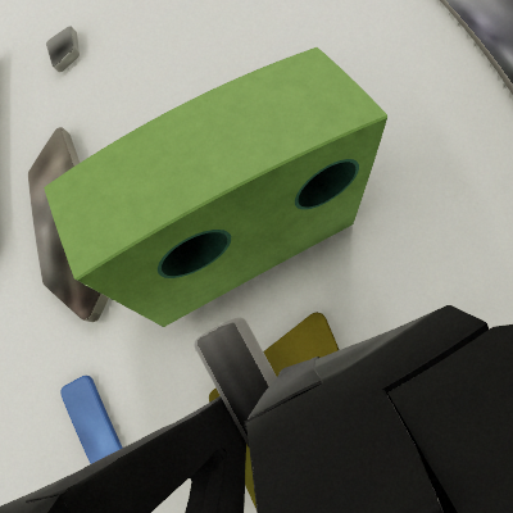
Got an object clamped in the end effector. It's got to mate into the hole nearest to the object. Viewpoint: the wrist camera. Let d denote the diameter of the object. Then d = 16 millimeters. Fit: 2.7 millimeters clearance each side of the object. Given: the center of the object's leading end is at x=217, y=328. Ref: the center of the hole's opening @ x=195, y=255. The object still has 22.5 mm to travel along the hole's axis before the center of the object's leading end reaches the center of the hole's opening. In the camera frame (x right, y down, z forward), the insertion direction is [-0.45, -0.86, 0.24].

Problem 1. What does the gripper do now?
Swing the object's tail end 8.7° closer to the camera, pivoting on its leading end. Shift the object 4 mm right. Then slide it straight in.

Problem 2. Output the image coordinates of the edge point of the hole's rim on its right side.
x=227, y=238

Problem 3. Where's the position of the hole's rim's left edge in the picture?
x=162, y=272

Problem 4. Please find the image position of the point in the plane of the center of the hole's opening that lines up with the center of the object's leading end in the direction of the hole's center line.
x=182, y=262
